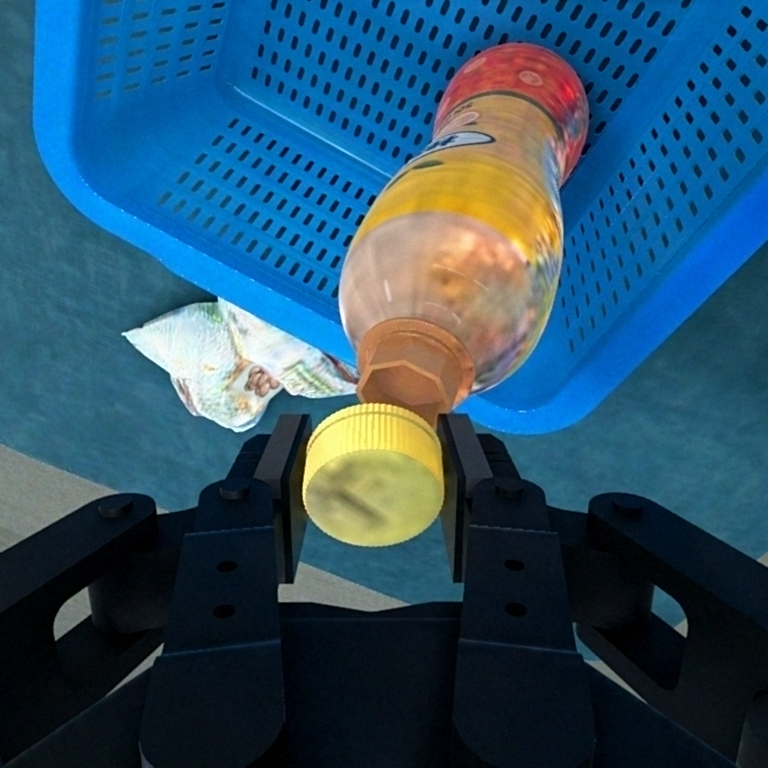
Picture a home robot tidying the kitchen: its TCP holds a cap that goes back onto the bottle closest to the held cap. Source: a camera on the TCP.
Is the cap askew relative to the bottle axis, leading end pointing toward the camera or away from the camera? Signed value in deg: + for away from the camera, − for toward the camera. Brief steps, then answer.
Leading end at (374, 456)
10 mm back along its center line: (374, 488)
If it were straight, that would be at (361, 489)
The difference has a component of 4.6 px toward the camera
At about 2.95 px/mm, that's 4.6 / 2.95 = 1.6 mm
Its tail end leans asin(1.6 / 10) = 9° that way, so its leading end points away from the camera
Answer: +9

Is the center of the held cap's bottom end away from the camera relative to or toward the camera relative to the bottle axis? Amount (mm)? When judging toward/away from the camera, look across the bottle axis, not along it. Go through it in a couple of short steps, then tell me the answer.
Leading end at (374, 456), bottle at (402, 399)
Gap along the axis ≈ 22.3 mm
Pushed straight on, it lands at (398, 393)
Its miss has a component of 4.0 px toward the camera
Scale that way ≈ 2.91 px/mm
Offset = 4.0 / 2.91 = 1.4 mm
Answer: Toward, 1.4 mm

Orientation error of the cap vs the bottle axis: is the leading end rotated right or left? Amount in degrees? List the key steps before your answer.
Leading end at (374, 456)
10 mm back along its center line: (374, 488)
If it were straight, that would be at (361, 489)
The difference has a component of 11.2 px right
At about 4.69 px/mm, that's 11.2 / 4.69 = 2.4 mm
Its tail end leans asin(2.4 / 10) = 14° that way, so its leading end points left
Answer: Left, 14 degrees

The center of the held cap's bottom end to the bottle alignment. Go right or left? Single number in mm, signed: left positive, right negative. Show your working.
Leading end at (374, 456), bottle at (402, 399)
Gap along the axis ≈ 22.3 mm
Pushed straight on, it lands at (398, 393)
Its miss has a component of 5.9 px left
Scale that way ≈ 4.0 px/mm
Offset = 5.9 / 4.0 = 1.5 mm
Answer: -1.5
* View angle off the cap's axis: 41 degrees
